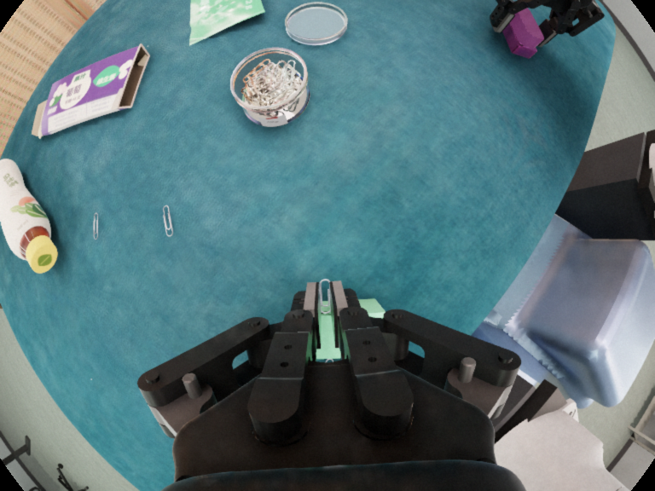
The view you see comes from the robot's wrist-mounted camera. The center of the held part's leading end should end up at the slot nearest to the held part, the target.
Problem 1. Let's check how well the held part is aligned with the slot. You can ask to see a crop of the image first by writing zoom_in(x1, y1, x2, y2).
zoom_in(260, 240, 360, 340)
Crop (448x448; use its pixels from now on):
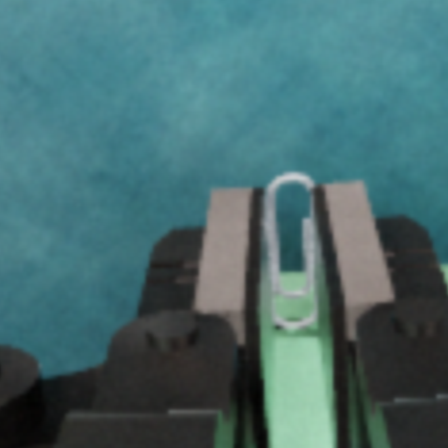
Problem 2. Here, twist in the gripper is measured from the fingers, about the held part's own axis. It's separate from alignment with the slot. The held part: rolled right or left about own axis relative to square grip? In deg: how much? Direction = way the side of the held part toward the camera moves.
Can't tell exactly from this view: probably between 3° left and 31° right. A closer look or another angle would help.
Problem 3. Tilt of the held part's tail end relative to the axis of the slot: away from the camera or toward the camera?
toward
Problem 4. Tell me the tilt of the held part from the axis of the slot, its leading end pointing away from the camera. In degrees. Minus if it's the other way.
32
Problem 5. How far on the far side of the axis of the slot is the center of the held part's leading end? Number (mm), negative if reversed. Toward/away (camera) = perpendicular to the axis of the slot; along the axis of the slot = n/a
-8.5
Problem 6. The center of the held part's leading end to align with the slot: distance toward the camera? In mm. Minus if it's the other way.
-8.5
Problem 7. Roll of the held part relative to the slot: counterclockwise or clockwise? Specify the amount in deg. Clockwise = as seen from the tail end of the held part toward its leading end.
Hard to tell from this view: probably between 8° clockwise and 26° counterclockwise. I'd look again from closer, or from another side.
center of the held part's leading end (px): [295, 327]
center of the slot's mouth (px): [307, 323]
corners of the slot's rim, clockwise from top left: [266, 320], [348, 317], [349, 327], [265, 330]
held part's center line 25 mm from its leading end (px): [288, 192]
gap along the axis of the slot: 1.9 mm
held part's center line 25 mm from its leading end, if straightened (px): [288, 149]
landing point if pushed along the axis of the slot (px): [296, 340]
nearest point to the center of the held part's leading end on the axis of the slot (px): [306, 311]
